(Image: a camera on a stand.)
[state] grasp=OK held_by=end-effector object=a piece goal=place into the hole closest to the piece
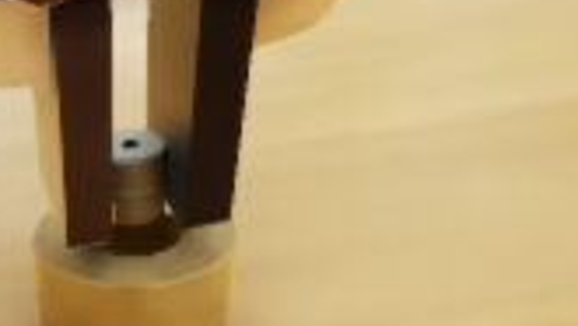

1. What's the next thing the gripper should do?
Tilt the piece's rear end 6 degrees further from the camera, pivoting on its lower end. Then slide it straight in.
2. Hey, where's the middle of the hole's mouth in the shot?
(133, 231)
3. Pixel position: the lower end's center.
(130, 206)
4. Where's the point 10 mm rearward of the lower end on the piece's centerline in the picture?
(130, 146)
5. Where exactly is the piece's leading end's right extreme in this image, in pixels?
(166, 205)
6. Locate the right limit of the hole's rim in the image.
(184, 230)
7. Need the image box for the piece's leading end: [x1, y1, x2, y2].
[96, 188, 166, 226]
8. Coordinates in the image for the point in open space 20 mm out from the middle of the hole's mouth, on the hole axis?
(136, 102)
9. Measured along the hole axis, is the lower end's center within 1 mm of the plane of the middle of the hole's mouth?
No
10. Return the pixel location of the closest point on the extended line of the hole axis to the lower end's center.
(134, 206)
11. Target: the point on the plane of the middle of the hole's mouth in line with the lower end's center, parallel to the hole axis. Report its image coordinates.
(130, 231)
